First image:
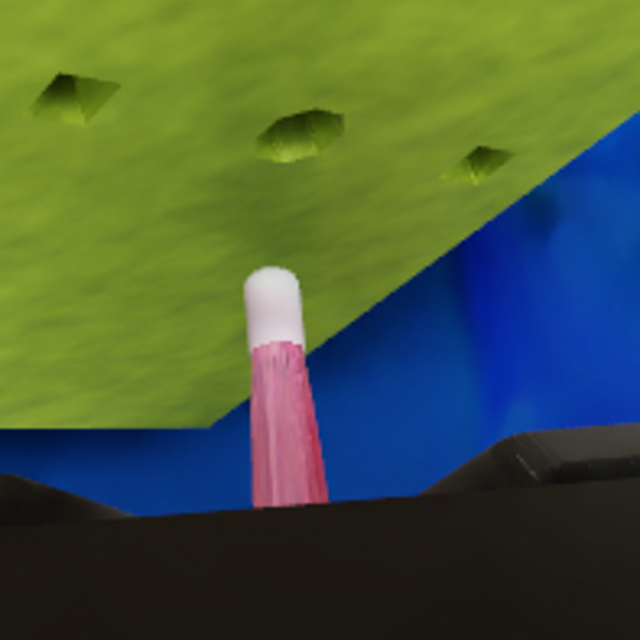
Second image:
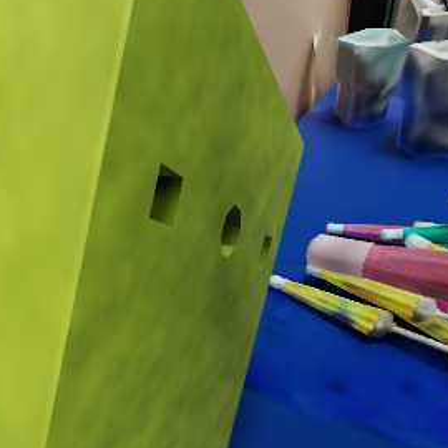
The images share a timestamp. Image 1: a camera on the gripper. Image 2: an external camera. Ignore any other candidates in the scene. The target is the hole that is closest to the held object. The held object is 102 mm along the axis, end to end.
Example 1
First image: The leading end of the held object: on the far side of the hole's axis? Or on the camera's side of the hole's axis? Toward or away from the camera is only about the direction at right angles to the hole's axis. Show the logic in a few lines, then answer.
The first image: leading end at (270, 274), hole at (299, 136)
The second image: leading end at (310, 250), hole at (231, 231)
Let g be the gap along the axis, d the offset away from the first image's camera, and s the offset to the right in the first image
s ≈ -6.8 mm
In the first image it looks 11.3 mm out along the axis: 0.88 g + 0.48 d + 0.01 s = 11.3
In the second image it looks 0.8 mm across the axis (down is positive): 0.77 d - 0.64 s = 0.8
Solving: g = 15.4 mm, d = -4.6 mm
=> camera's side

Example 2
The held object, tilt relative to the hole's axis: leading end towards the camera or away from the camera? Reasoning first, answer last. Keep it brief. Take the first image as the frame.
If it were straight, the held object would be seen about 66° from end-on
It's seen about 60° from end-on
Its rear end leans 66 - 60 = 6° towards the camera, so its leading end points away from the camera
=> away

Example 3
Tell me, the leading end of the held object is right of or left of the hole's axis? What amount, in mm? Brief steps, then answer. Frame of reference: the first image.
Leading end at (270, 274), hole at (299, 136)
Gap along the axis ≈ 15.5 mm
Pushed straight in, it lands at (227, 136)
Its miss has a component of 68.3 px left
Scale that way ≈ 10.05 px/mm
Offset = 68.3 / 10.05 = 6.8 mm
=> left, 6.8 mm
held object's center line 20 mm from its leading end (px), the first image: (288, 476)
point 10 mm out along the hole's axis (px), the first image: (328, 221)
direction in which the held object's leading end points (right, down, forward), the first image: [-0.06, -0.85, 0.52]
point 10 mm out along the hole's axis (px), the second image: (286, 240)
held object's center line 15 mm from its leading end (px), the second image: (426, 273)
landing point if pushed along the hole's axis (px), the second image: (214, 234)

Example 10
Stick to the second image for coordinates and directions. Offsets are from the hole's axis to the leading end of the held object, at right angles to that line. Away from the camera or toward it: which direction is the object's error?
Toward the camera.
